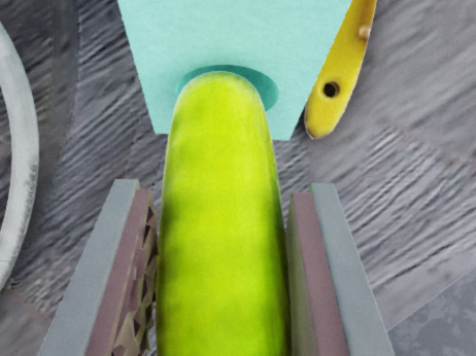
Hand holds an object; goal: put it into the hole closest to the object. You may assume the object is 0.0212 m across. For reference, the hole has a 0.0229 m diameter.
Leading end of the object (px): (218, 83)
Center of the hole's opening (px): (227, 95)
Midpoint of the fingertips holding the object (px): (223, 229)
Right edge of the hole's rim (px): (278, 97)
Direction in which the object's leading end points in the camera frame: [-0.03, -0.87, 0.49]
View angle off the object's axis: 57.0°
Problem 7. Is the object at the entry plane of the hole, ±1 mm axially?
Yes
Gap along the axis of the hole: 0.9 mm
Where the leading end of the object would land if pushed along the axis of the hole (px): (218, 80)
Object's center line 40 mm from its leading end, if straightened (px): (205, 297)
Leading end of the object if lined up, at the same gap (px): (226, 98)
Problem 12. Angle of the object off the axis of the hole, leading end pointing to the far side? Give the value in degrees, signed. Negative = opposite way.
0.0
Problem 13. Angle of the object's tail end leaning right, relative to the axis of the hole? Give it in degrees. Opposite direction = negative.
+4.1
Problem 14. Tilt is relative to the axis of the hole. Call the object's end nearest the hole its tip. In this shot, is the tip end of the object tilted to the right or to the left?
It's tilted to the left.
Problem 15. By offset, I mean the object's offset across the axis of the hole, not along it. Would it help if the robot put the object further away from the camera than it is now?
Yes
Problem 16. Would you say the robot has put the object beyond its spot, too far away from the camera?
No
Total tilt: 4.1°
